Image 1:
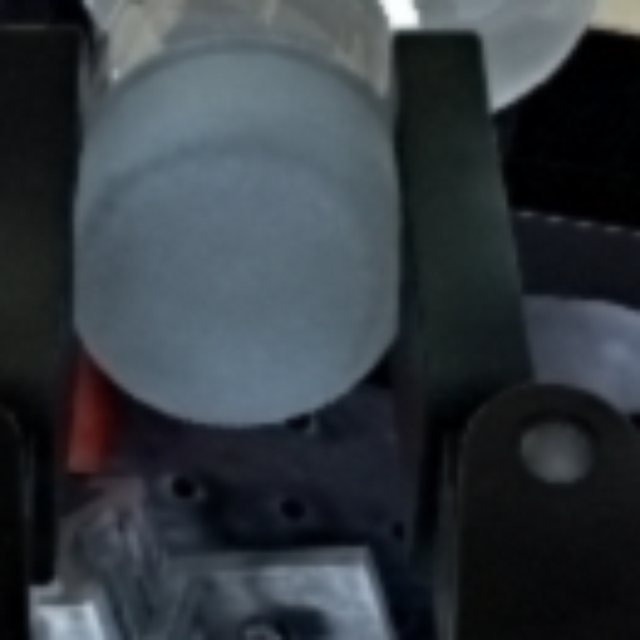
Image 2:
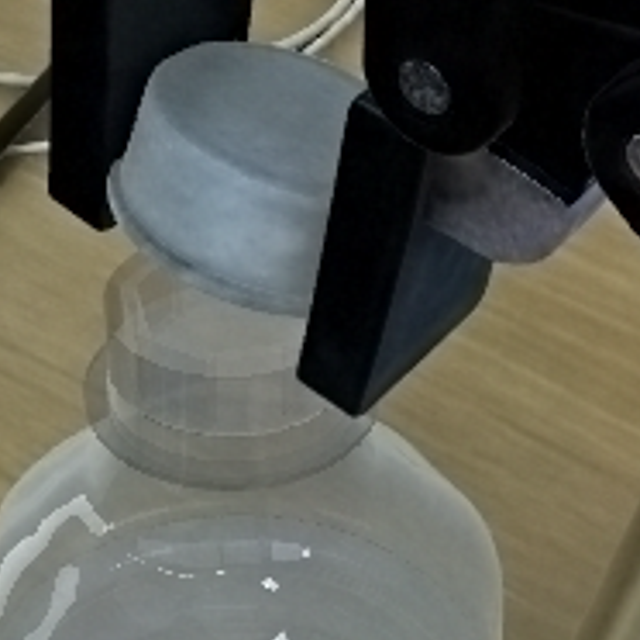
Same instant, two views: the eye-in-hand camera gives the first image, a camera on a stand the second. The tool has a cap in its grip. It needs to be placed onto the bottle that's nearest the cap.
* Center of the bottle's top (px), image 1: [226, 115]
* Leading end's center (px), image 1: [239, 198]
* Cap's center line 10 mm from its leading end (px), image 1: [239, 262]
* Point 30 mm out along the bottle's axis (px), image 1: [125, 357]
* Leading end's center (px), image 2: [256, 220]
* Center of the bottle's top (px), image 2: [229, 294]
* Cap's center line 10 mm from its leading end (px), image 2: [285, 132]
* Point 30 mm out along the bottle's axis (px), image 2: [220, 21]
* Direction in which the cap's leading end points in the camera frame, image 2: [-0.18, 0.68, 0.71]
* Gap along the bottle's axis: 10.3 mm
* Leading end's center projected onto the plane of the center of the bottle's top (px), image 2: [257, 308]
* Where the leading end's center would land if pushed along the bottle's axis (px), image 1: [268, 123]
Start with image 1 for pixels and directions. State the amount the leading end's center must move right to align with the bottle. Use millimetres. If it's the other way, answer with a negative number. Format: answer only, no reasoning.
-3.5
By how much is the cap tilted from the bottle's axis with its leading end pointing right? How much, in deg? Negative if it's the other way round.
-10.0
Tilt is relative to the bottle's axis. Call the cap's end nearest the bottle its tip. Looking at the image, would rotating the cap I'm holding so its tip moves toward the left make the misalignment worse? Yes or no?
Yes
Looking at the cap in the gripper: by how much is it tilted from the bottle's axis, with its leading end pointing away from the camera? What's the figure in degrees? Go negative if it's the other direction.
13.5
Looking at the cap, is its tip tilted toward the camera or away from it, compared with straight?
away
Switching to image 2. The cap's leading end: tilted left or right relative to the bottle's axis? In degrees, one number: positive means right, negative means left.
-16.7
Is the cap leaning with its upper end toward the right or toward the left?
Its upper end is leaning toward the right.
